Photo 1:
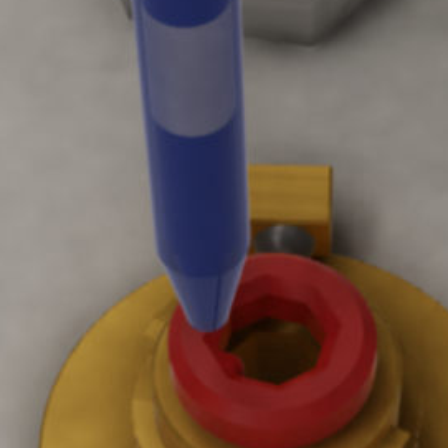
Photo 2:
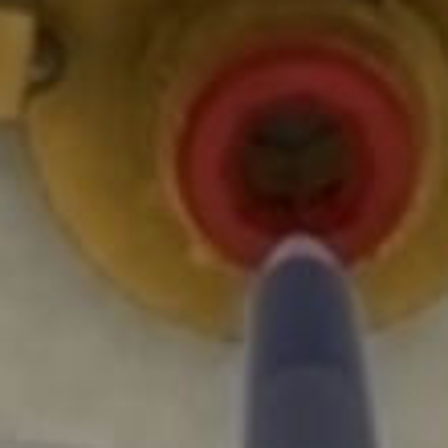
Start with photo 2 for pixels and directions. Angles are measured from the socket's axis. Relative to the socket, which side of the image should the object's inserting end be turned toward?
Left
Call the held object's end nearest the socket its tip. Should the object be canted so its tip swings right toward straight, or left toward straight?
Left
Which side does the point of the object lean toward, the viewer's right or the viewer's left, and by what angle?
The viewer's right, 2°
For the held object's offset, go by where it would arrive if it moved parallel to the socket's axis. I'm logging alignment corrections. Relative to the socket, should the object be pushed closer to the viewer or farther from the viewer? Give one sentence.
It should be pushed closer to the viewer.
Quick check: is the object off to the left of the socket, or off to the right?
It's off to the left.
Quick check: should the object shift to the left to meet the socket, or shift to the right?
It should shift to the right.
